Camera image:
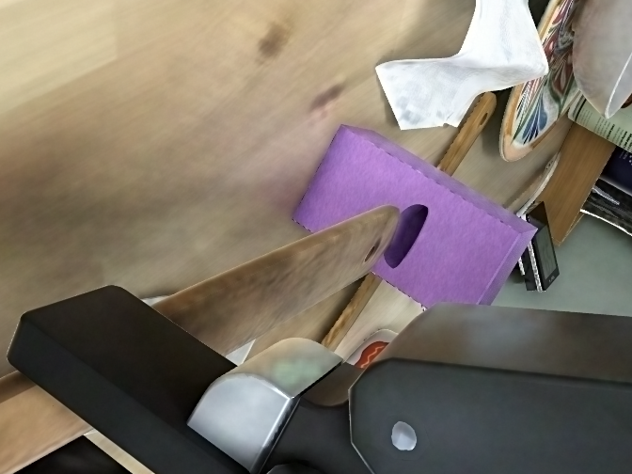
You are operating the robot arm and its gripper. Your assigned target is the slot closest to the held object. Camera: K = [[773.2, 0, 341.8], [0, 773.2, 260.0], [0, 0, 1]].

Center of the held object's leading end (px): [378, 234]
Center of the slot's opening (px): [403, 234]
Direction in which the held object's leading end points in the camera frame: [0.34, -0.17, 0.92]
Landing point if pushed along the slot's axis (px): [420, 228]
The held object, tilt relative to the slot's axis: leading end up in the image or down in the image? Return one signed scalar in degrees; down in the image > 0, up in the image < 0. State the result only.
-5.5
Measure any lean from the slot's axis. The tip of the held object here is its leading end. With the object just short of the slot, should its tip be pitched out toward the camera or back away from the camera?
Out toward the camera
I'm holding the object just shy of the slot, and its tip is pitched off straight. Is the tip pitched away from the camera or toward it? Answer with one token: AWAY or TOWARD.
AWAY
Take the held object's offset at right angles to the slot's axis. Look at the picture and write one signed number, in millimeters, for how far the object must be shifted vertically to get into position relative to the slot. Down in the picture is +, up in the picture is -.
+1.1 mm
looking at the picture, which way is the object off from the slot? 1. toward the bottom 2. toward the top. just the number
2
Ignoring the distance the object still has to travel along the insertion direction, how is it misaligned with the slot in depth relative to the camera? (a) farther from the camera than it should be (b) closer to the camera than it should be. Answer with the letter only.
b
